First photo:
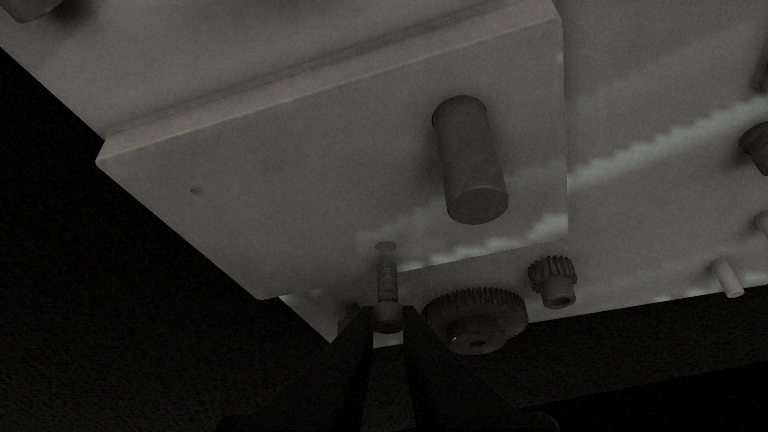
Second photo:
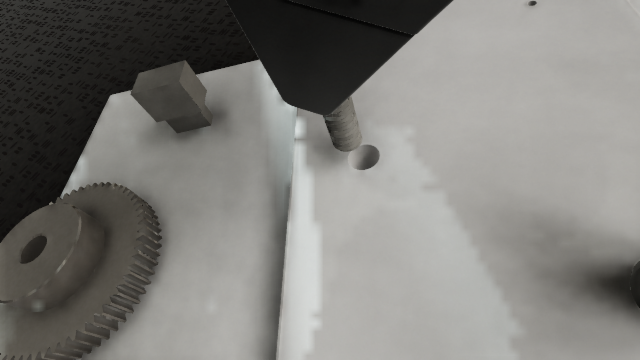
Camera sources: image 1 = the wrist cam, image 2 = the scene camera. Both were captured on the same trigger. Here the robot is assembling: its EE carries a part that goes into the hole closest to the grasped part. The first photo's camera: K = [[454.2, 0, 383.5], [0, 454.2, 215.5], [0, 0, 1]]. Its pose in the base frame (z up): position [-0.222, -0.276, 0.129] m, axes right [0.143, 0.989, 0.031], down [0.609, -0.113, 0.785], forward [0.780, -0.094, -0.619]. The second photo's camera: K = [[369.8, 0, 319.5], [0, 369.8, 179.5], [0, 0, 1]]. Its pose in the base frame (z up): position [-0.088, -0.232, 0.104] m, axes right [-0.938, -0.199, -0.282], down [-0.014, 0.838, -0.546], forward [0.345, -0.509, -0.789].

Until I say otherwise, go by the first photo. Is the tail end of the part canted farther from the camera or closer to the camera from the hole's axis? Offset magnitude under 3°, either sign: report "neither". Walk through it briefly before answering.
If it were straight, the part would be seen about 58° from end-on
It's seen about 57° from end-on
Its tail end leans 58 - 57 = 1° closer to the camera, so its leading end points farther from the camera
So: neither

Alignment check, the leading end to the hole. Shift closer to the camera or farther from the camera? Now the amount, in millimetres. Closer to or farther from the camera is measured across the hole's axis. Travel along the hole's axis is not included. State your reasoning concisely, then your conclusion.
The first photo: leading end at x=387, y=265, hole at x=385, y=247
The second photo: leading end at x=347, y=141, hole at x=363, y=156
Let g be the gap along the axis, d the offset away from the first photo's camera, and s the offset to the right in the first photo
s ≈ 0.2 mm
In the first photo it looks 7.7 mm out along the axis: 0.83 g + 0.56 d = 7.7
In the second photo it looks -2.9 mm across the axis (right is positive): -0.88 d - 0.48 s = -2.9
Solving: g = 7.1 mm, d = 3.2 mm
So: 3.2 mm closer

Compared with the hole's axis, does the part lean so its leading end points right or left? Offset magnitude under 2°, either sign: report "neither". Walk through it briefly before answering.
Leading end at x=387, y=265
20 mm back along its center line: x=387, y=308
If it were straight, that would be at x=388, y=308
The difference has a component of 1.0 px left
At about 2.53 px/mm, that's 1.0 / 2.53 = 0.4 mm
Its tail end leans asin(0.4 / 20) = 1° that way, so its leading end points right
So: neither
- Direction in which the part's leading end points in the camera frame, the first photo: [-0.01, -0.77, 0.63]
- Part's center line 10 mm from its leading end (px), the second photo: x=339, y=115
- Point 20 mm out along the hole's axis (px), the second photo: x=348, y=108
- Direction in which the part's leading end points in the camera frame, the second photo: [0.26, 0.56, 0.79]
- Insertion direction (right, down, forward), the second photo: [0.28, 0.55, 0.79]
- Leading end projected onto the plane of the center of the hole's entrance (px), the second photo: x=353, y=156
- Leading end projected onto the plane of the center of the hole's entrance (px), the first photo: x=386, y=251
